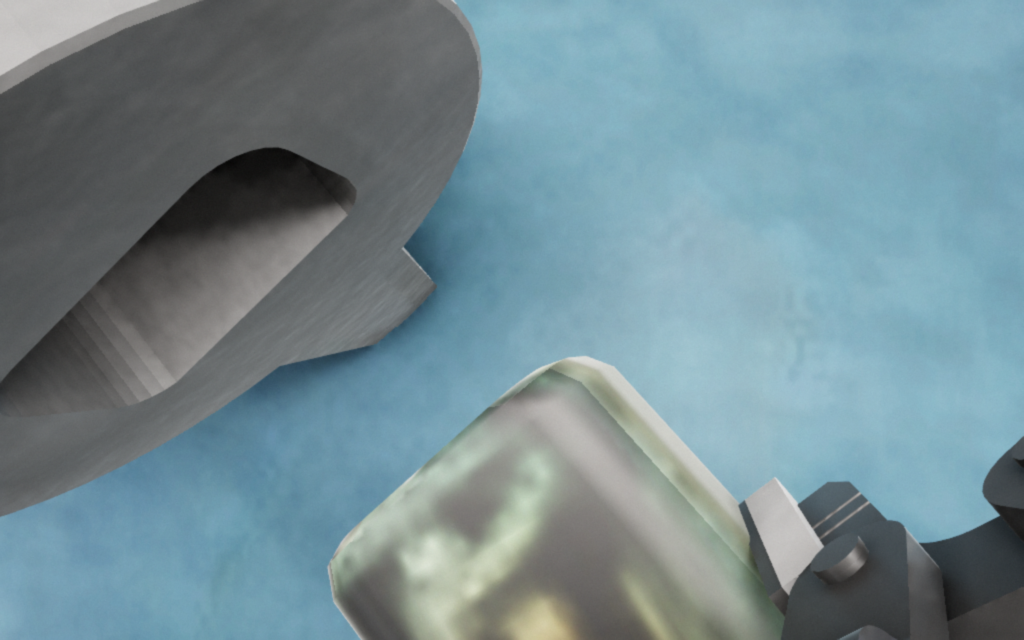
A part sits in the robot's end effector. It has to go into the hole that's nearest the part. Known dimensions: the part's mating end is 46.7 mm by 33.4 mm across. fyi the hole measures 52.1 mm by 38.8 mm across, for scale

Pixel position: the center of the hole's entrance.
[191, 292]
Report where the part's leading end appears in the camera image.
[459, 449]
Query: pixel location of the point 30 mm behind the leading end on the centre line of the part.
[603, 624]
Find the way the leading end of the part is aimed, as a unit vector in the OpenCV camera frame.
[-0.64, -0.74, 0.17]
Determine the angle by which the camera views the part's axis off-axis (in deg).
84°
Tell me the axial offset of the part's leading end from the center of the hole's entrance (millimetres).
42 mm
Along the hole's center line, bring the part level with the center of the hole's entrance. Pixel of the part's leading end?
[279, 232]
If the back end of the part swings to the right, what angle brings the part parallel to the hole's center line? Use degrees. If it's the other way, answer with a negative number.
0
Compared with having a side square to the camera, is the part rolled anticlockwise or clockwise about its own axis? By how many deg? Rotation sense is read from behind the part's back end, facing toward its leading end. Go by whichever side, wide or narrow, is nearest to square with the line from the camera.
anticlockwise, 17°
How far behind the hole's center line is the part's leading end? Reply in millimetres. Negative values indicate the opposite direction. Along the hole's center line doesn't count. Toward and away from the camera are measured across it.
+1
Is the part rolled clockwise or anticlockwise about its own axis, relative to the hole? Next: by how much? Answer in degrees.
anticlockwise, 1°
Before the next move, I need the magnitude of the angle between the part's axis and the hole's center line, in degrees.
0°
